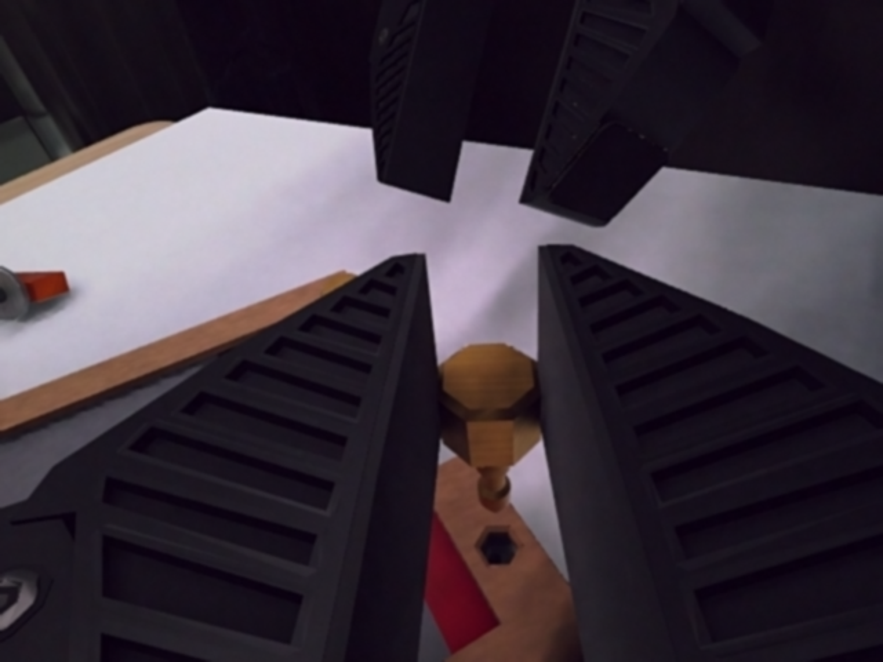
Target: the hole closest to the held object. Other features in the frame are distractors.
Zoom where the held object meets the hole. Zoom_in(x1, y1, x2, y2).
zoom_in(390, 400, 610, 620)
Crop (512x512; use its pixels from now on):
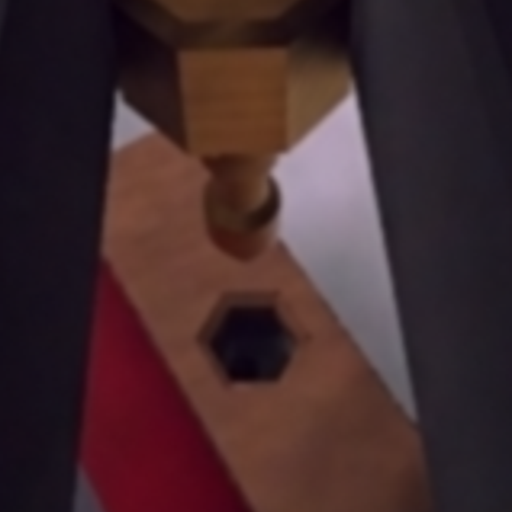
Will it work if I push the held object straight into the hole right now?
Yes. It's lined up and straight, so guide it straight in.
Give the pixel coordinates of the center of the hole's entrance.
(253, 338)
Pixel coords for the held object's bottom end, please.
(244, 249)
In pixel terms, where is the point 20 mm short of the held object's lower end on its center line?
(236, 101)
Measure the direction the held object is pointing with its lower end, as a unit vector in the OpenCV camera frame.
[0.10, 0.74, 0.67]
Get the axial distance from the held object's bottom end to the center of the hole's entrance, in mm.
14.9
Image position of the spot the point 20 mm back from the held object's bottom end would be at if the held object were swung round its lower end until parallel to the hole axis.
(230, 99)
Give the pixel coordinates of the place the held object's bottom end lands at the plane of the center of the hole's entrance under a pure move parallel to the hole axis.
(253, 337)
